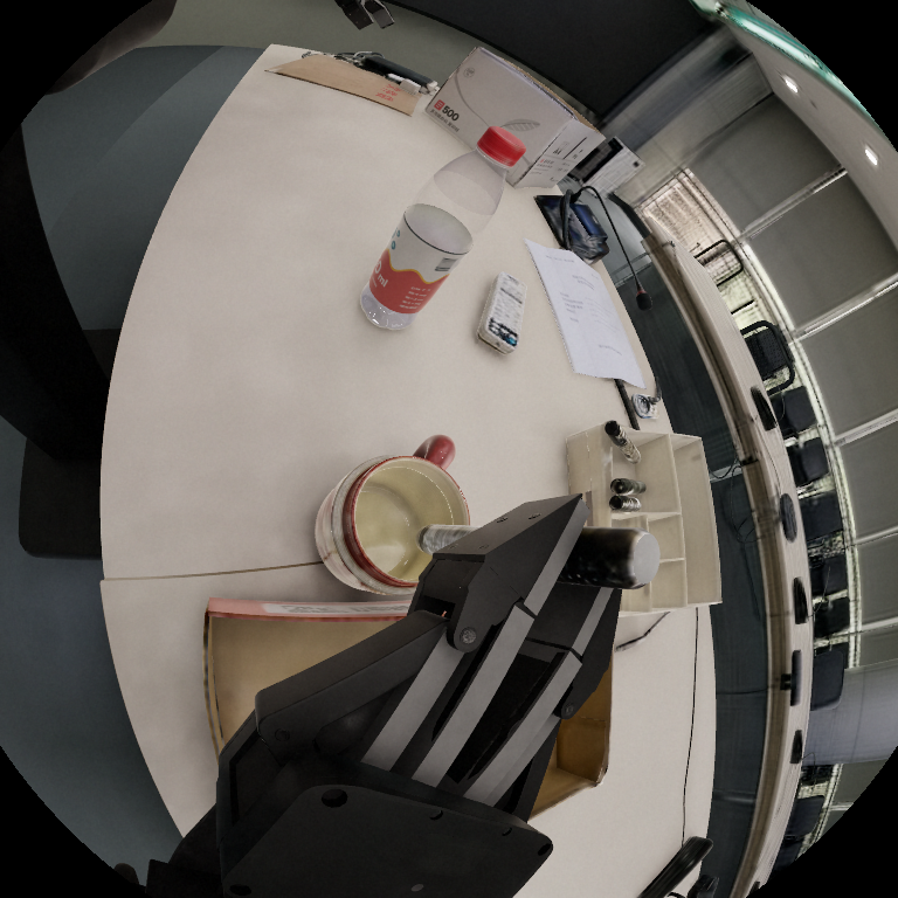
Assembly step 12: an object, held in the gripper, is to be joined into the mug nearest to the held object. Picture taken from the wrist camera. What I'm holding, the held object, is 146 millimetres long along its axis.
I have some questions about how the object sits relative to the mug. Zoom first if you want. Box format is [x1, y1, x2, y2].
[320, 380, 580, 640]
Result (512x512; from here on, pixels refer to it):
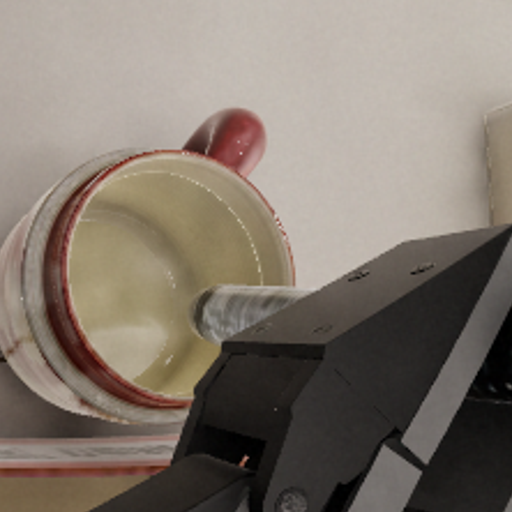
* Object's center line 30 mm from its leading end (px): (254, 319)
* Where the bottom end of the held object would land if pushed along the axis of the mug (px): (206, 314)
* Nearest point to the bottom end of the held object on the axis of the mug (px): (190, 273)
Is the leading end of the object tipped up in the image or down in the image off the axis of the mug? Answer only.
Up
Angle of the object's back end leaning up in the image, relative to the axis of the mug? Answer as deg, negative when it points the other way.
-8
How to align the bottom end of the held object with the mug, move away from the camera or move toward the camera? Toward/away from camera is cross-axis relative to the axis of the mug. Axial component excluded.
Toward
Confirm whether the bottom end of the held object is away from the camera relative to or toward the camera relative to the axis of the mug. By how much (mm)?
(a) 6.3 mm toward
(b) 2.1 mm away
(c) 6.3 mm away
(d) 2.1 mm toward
b
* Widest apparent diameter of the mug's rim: 243 px
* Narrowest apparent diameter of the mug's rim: 216 px
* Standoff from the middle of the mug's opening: 2.5 mm
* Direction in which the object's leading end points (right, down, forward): [-0.44, 0.17, 0.88]
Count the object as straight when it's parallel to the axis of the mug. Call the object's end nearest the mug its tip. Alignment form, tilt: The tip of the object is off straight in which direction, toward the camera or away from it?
The tip is off straight by 6° away from the camera.
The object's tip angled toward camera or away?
away
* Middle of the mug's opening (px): (187, 274)
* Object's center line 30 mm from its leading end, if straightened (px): (260, 301)
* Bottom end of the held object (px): (210, 313)
